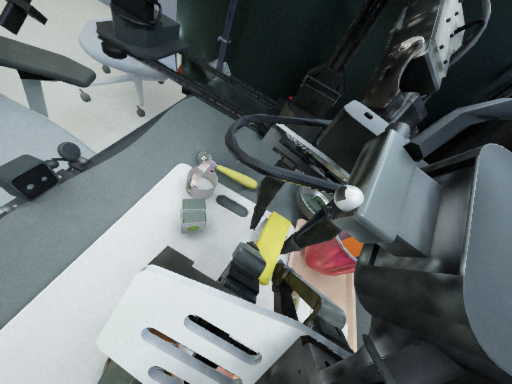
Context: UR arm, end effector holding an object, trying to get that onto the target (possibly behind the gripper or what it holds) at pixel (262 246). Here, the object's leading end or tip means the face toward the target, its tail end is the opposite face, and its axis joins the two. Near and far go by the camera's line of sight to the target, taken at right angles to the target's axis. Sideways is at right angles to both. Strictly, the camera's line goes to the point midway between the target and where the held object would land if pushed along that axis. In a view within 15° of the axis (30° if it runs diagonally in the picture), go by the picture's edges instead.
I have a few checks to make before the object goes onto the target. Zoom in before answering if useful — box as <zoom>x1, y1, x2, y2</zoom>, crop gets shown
<zoom>200, 180, 340, 320</zoom>
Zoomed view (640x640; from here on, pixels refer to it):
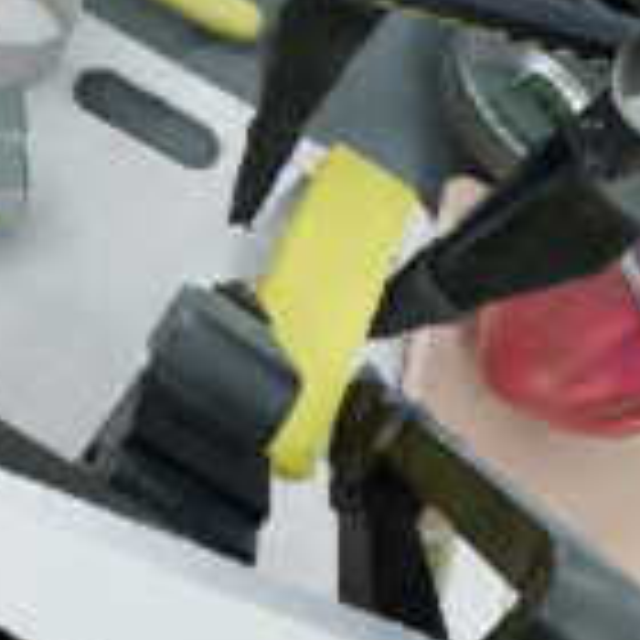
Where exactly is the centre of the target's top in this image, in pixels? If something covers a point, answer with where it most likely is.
[287, 303]
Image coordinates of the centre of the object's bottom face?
[307, 304]
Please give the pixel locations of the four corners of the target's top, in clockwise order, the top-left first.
[305, 167], [408, 260], [265, 477], [140, 356]
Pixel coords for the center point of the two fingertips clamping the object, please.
[297, 341]
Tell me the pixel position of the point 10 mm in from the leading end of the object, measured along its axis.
[326, 293]
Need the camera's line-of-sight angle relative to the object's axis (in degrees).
30.6
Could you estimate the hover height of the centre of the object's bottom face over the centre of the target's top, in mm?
10
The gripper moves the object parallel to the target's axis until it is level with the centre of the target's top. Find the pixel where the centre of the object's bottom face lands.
[289, 318]
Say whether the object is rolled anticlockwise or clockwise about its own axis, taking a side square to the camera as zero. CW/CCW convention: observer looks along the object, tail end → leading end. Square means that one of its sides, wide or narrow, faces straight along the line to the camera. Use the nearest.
anticlockwise
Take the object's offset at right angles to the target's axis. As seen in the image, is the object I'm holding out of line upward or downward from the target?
downward
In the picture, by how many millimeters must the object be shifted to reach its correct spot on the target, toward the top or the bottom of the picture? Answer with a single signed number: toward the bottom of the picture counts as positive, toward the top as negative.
-3 mm
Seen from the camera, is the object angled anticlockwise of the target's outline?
Yes
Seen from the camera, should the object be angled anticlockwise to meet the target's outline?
No
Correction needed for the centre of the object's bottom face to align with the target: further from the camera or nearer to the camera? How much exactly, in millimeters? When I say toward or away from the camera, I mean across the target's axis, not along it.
2 mm further
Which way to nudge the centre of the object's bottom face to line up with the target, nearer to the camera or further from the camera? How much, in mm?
2 mm further
